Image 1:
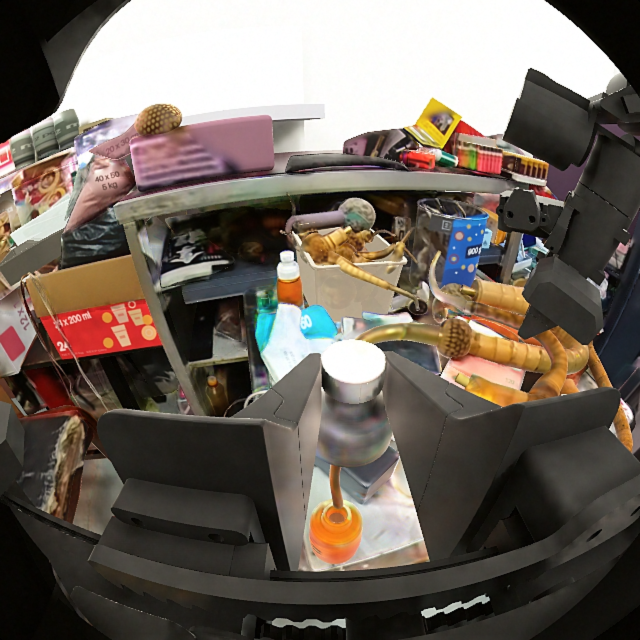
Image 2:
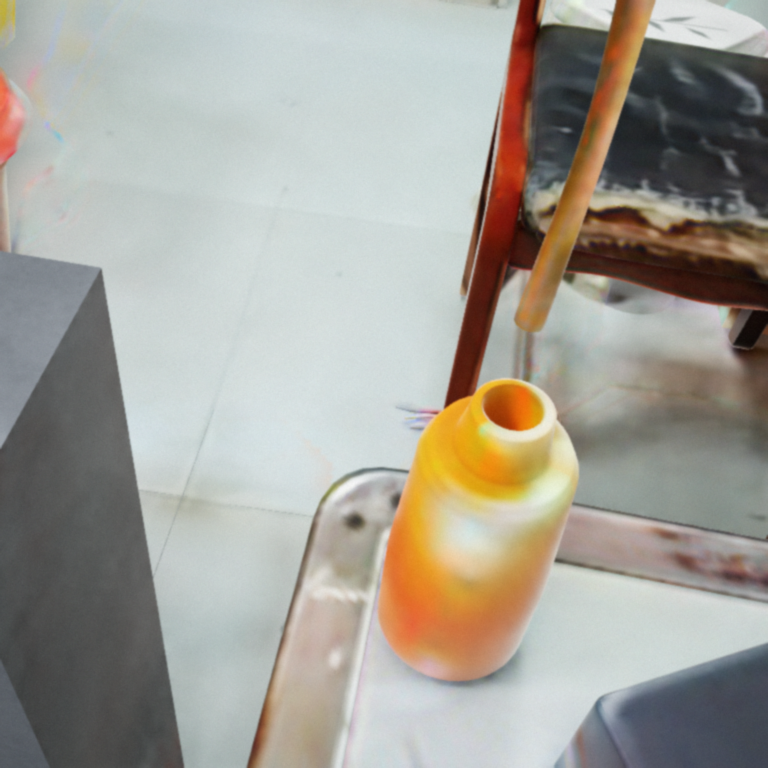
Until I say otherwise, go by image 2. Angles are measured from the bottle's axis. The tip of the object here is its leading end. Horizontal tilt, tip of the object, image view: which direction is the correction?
Right
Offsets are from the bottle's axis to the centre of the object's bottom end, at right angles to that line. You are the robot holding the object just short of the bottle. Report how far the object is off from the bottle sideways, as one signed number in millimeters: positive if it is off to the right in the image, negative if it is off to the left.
-2 mm
